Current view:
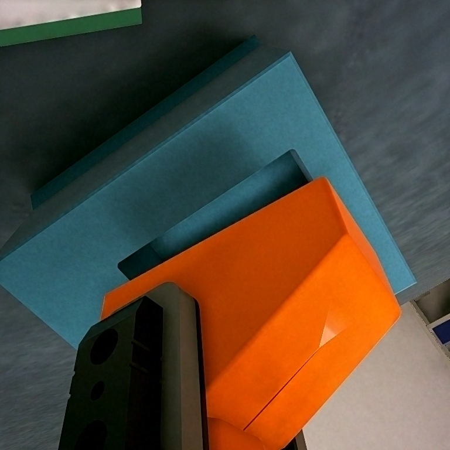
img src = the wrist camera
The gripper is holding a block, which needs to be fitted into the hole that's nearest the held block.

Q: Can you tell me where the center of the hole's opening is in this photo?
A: x=230, y=247

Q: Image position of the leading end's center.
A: x=236, y=275

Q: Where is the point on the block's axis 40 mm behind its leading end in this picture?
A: x=253, y=442

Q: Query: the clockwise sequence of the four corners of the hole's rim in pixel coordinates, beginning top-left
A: x=114, y=265, x=293, y=147, x=344, y=230, x=178, y=330

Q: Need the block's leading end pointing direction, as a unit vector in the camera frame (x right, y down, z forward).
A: [-0.06, -0.68, 0.73]

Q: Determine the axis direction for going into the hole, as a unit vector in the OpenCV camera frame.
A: [-0.08, -0.44, 0.90]

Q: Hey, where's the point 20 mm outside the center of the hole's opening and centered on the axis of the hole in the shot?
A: x=237, y=283

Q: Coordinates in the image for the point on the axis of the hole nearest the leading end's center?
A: x=239, y=294

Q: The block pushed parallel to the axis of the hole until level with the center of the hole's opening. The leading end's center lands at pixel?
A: x=227, y=230

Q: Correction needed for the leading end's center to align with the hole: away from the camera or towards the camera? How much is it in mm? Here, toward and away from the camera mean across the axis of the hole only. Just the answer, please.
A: away, 6 mm

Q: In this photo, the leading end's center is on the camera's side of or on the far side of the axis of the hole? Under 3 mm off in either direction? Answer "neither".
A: camera's side

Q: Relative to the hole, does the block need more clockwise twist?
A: Yes.

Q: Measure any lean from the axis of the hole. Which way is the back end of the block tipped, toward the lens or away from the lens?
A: Away from the lens

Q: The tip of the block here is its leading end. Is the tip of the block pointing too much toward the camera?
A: Yes

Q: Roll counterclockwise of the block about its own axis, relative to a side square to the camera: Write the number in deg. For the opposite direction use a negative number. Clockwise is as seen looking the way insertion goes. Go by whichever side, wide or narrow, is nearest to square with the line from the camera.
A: 30

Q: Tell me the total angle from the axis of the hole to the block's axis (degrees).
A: 17°
